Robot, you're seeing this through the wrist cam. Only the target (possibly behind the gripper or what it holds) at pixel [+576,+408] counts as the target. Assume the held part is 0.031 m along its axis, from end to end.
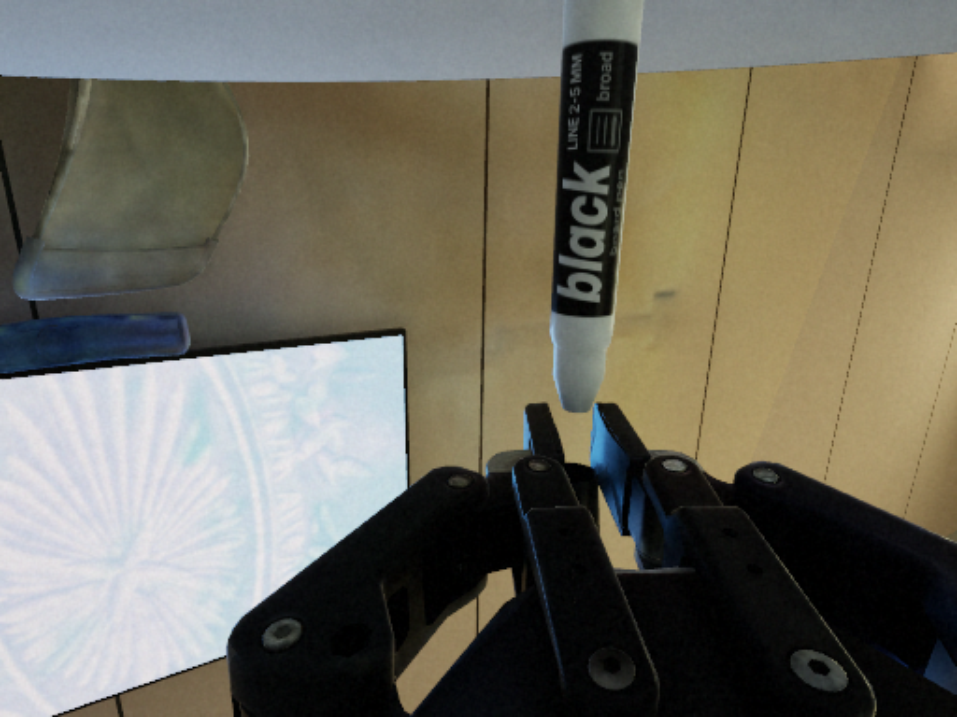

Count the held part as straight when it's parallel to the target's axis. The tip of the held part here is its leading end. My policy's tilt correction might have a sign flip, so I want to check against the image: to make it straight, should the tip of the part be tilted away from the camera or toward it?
The tip should be tilted toward the camera.
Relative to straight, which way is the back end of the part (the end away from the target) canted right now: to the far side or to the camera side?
Camera side
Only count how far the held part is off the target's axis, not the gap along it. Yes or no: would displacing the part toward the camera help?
No
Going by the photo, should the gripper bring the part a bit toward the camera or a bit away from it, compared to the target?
A bit away from the camera, 2.5 mm.
